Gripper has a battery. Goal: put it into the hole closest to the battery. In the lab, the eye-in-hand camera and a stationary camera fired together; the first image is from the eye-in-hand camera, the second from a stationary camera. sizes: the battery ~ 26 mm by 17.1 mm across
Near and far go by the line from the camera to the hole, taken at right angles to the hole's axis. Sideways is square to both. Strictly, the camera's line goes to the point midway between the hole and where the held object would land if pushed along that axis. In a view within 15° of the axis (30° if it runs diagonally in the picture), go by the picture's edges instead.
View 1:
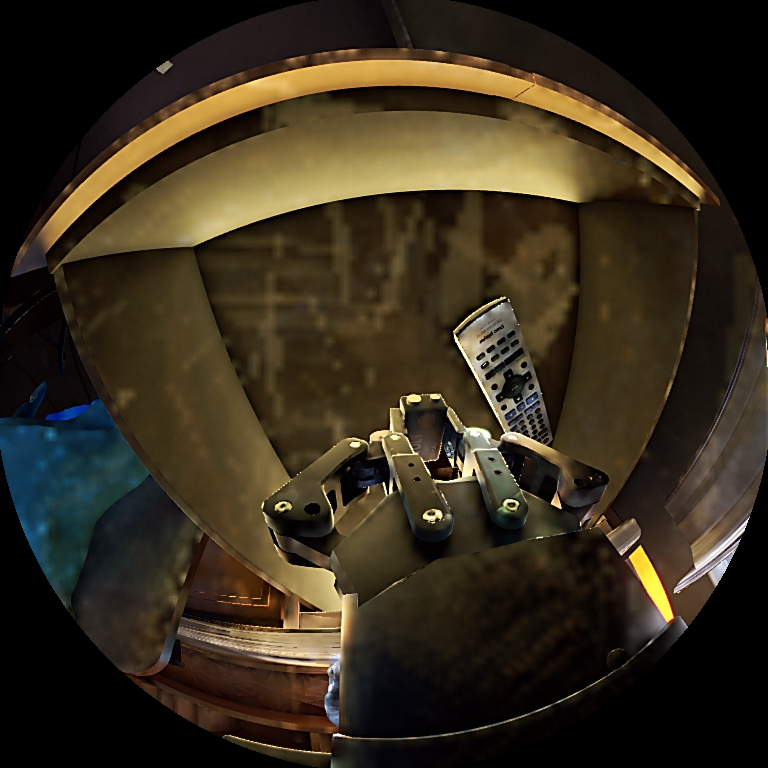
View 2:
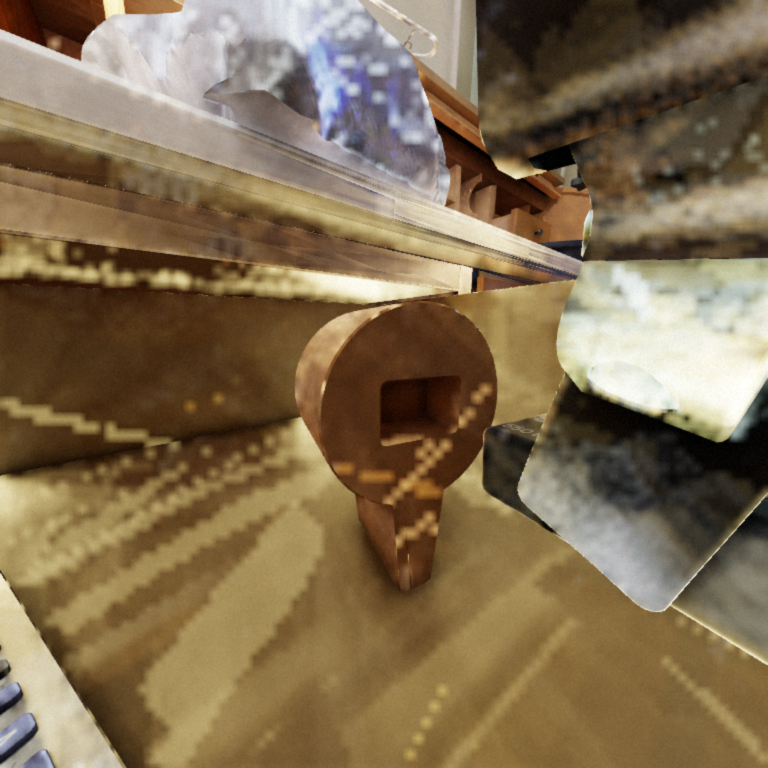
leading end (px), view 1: (417, 454)
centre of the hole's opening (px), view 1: (439, 477)
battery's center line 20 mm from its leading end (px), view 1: (420, 433)
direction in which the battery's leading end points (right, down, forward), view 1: [-0.01, 0.85, 0.52]
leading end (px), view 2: (514, 448)
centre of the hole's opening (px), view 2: (422, 409)
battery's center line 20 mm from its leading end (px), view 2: (602, 482)
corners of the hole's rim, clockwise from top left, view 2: (380, 381), (461, 374), (458, 432), (380, 447)
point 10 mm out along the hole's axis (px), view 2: (444, 419)
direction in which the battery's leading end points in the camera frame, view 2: [-0.46, -0.13, 0.88]
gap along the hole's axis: 18.6 mm
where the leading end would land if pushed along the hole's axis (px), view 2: (466, 426)
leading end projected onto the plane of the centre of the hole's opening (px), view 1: (414, 472)

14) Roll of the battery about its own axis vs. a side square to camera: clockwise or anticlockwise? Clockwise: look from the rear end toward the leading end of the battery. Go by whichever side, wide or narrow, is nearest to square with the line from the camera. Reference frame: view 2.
anticlockwise

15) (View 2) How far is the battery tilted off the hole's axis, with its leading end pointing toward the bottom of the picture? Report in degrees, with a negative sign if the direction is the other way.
+2.9

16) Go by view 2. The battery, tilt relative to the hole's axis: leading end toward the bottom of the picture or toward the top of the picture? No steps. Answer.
down

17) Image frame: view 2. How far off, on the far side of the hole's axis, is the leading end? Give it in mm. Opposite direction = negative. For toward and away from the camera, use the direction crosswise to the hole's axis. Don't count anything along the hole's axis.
+18.8
